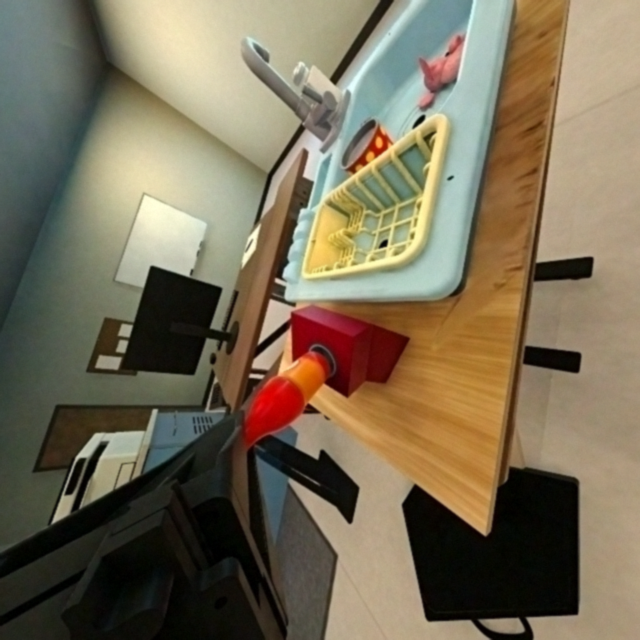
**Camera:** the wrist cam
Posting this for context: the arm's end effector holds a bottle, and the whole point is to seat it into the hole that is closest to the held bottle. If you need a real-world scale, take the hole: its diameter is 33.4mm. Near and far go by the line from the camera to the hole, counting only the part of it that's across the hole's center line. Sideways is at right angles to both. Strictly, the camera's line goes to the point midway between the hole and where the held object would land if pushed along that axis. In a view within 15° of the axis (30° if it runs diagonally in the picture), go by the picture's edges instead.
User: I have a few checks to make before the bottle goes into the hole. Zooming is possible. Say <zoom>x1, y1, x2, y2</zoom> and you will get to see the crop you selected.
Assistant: <zoom>200, 260, 420, 480</zoom>
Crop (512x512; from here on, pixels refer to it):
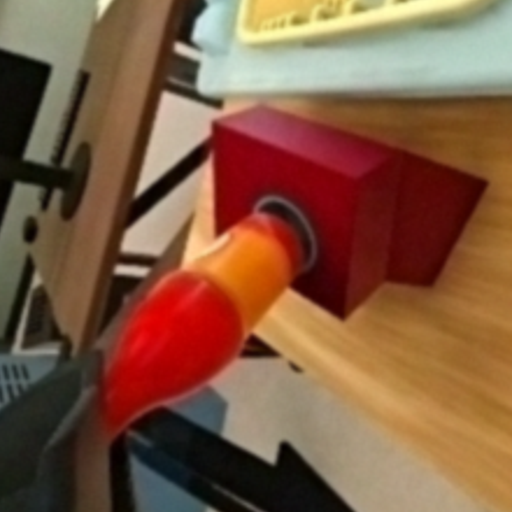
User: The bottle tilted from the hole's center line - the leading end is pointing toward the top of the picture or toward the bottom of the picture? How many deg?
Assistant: Up, 8°
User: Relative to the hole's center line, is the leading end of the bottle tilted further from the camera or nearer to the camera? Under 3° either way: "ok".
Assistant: Further
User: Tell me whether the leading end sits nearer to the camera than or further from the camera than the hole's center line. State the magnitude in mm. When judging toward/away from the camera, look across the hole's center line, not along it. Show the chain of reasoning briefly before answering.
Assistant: Leading end at [272, 244], hole at [282, 235]
Gap along the axis ≈ 9.6 mm
Pushed straight in, it lands at [286, 234]
Its miss has a component of 4.0 px nearer to the camera
Scale that way ≈ 1.43 px/mm
Offset = 4.0 / 1.43 = 2.8 mm
Answer: Nearer, 2.8 mm
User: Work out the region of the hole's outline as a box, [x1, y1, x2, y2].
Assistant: [255, 201, 312, 270]
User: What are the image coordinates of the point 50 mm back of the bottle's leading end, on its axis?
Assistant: [203, 313]
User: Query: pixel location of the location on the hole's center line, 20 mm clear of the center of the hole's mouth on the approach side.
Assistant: [250, 255]
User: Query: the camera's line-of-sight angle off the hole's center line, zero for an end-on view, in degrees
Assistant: 51°
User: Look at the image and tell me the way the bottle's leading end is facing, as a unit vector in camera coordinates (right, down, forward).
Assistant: [0.45, -0.27, 0.85]
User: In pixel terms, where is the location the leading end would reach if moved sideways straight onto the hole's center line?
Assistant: [267, 245]
